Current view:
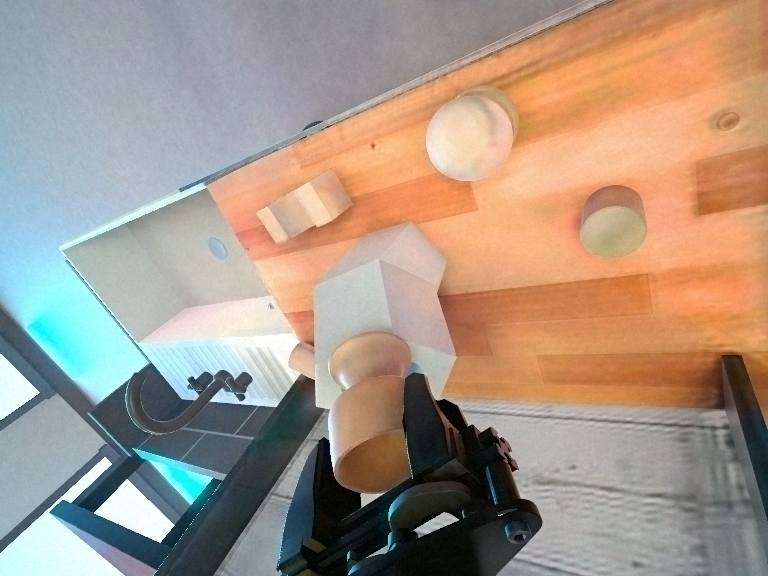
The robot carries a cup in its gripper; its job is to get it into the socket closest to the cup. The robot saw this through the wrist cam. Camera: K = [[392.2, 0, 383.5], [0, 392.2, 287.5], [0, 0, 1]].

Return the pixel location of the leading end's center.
(370, 361)

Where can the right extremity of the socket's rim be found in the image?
(425, 376)

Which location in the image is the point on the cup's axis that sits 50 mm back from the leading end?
(389, 451)

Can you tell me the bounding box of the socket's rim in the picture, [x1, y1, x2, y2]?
[340, 359, 425, 404]

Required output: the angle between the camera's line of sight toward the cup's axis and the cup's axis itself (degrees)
47 degrees

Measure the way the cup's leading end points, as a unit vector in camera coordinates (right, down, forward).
[-0.18, -0.58, 0.79]

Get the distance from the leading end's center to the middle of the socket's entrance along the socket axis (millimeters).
3.9 mm

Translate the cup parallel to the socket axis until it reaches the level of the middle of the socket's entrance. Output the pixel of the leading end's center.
(369, 355)

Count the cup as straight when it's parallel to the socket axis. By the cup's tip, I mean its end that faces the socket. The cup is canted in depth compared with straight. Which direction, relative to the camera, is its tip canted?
Away from the camera

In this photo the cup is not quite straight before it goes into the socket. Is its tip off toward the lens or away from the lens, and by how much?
Away from the lens, 9°

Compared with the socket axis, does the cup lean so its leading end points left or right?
left

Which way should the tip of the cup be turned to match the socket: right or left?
Right

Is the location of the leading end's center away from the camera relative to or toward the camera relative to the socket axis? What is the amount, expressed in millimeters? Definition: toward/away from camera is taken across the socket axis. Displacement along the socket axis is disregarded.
toward, 30.2 mm
